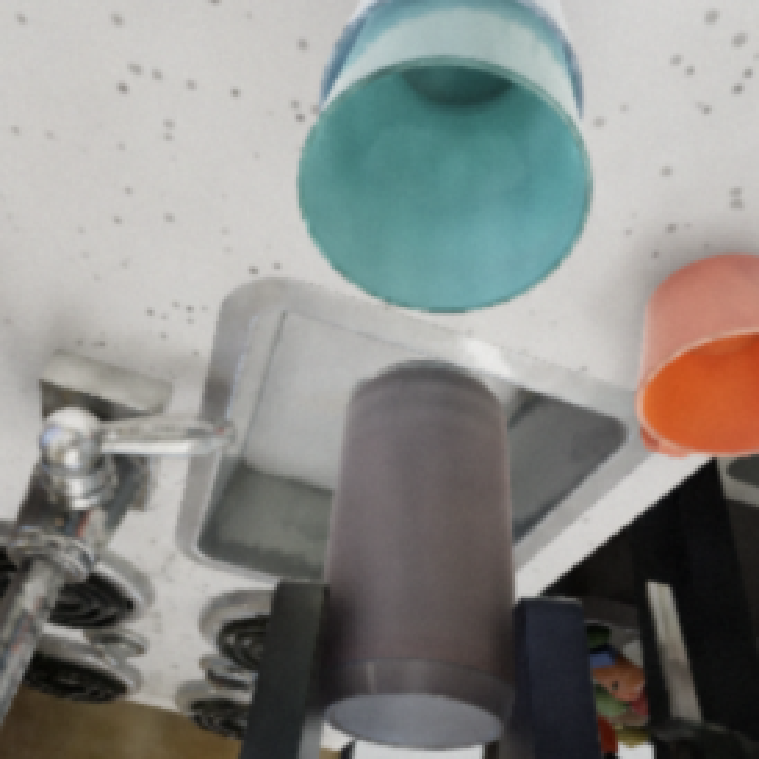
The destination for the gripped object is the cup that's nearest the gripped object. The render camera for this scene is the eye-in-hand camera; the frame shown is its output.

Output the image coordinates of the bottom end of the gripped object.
[424, 406]
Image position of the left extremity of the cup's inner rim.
[304, 190]
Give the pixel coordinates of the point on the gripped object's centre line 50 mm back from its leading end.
[414, 694]
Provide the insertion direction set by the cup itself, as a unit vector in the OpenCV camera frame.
[0.15, -0.77, 0.62]
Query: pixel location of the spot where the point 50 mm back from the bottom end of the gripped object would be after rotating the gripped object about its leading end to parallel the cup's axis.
[390, 692]
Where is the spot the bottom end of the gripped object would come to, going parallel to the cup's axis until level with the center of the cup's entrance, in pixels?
[434, 325]
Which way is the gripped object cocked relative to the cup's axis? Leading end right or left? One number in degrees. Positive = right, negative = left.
-3.6
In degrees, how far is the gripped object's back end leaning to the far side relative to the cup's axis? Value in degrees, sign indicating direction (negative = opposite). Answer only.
-0.4
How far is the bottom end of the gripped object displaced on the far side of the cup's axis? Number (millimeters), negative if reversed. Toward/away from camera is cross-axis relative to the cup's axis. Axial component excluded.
27.4
